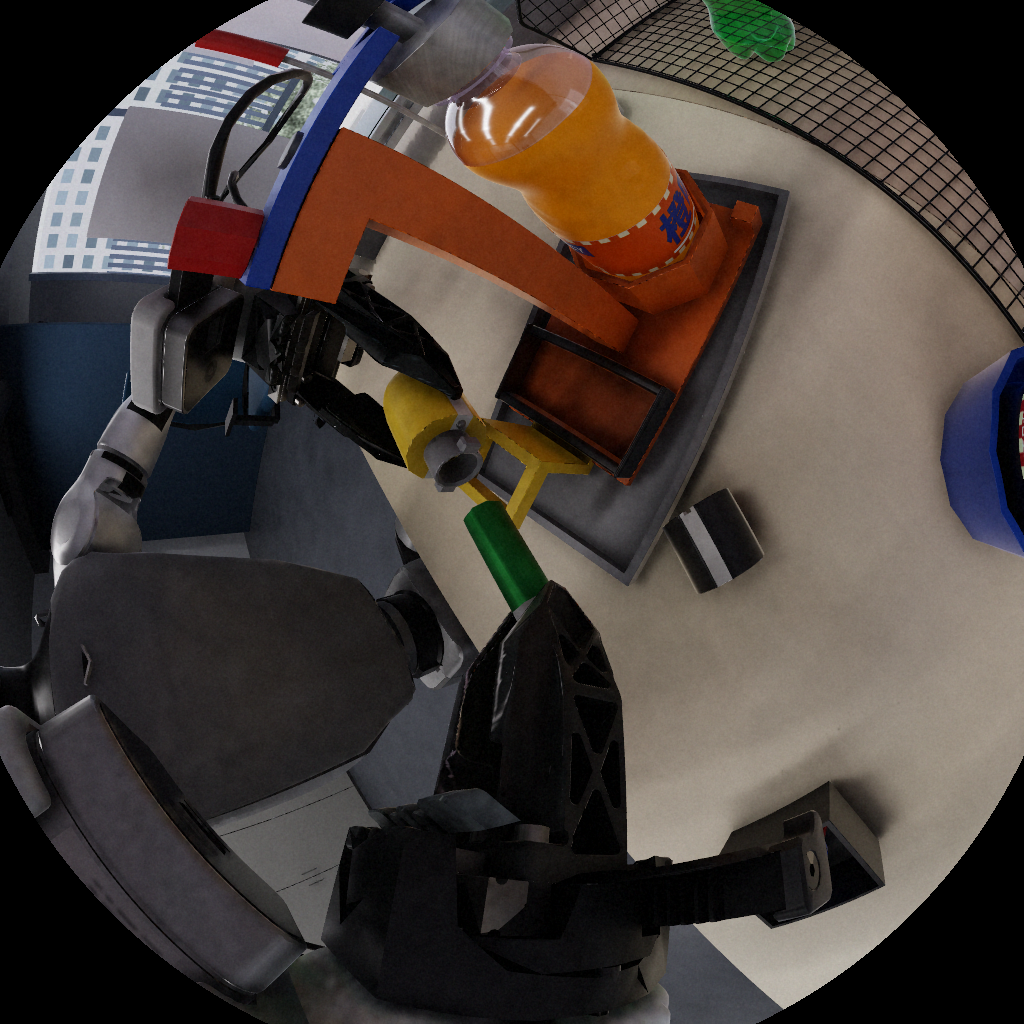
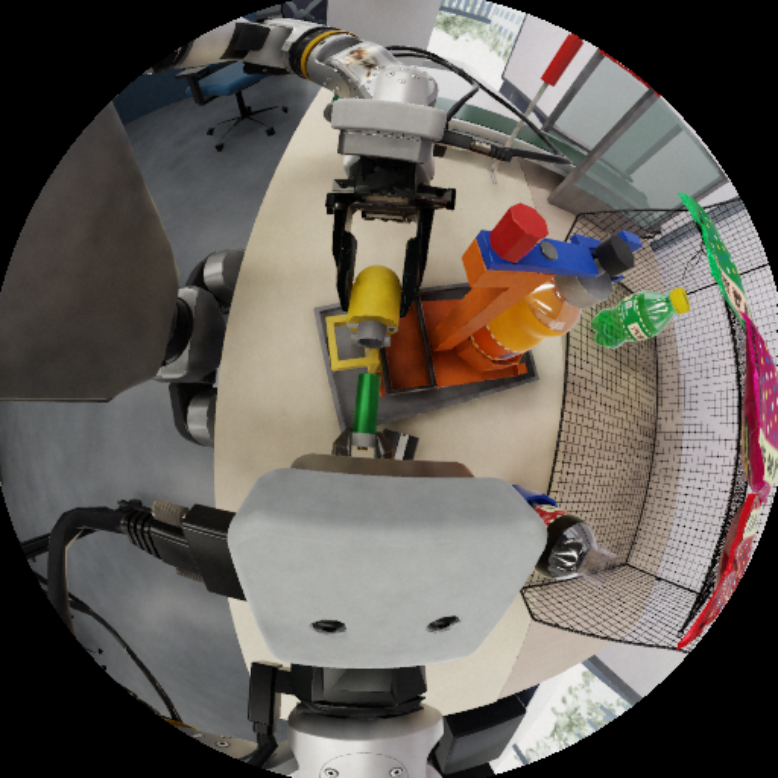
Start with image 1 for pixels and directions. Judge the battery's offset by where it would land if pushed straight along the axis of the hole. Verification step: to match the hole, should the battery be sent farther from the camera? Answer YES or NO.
YES
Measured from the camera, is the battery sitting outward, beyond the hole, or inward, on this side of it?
Inward
